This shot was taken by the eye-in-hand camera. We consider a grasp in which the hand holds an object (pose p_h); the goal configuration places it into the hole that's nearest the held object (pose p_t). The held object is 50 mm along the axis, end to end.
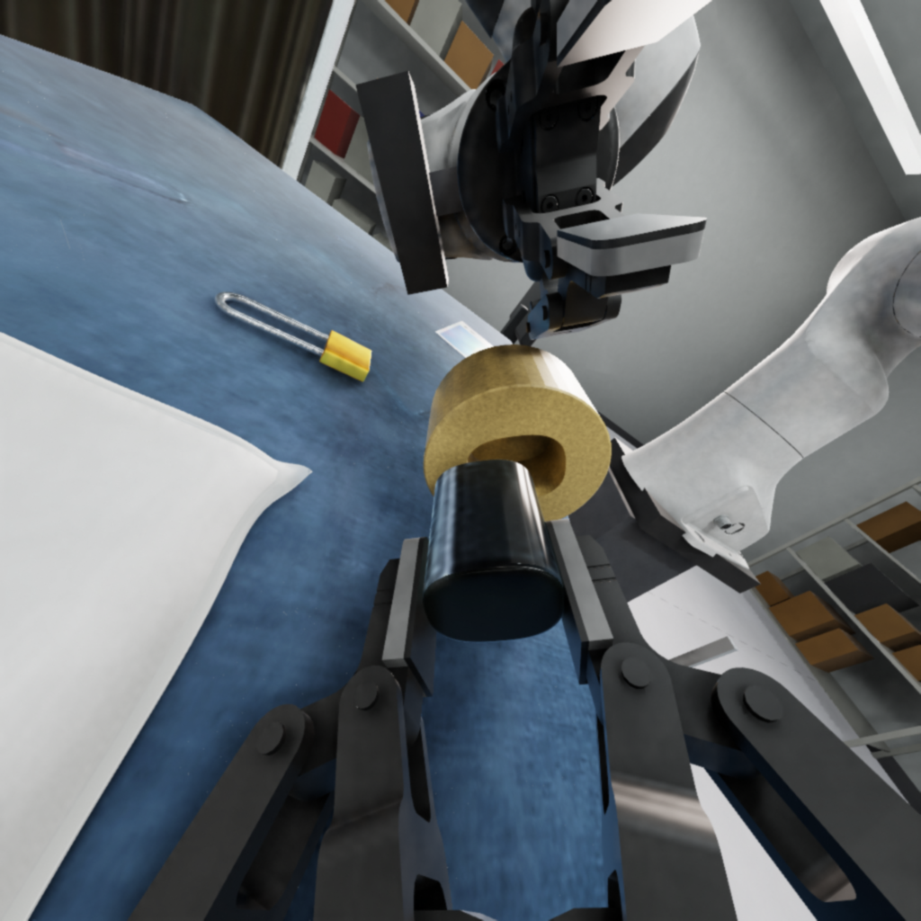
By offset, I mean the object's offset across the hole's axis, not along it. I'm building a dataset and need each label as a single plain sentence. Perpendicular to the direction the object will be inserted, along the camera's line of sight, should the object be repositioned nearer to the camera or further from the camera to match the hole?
It should be repositioned nearer to the camera.
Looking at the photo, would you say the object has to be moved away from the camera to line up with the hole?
No
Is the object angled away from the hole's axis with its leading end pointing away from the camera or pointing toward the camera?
Away
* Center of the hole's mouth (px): [515, 470]
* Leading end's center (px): [484, 494]
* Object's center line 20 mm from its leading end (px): [487, 531]
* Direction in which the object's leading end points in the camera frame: [0.01, -0.52, 0.85]
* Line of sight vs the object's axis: 38°
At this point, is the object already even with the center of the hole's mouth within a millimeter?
No
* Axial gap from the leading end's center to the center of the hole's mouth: 10.5 mm
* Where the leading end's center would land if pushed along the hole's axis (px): [483, 477]
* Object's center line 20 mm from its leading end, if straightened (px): [487, 535]
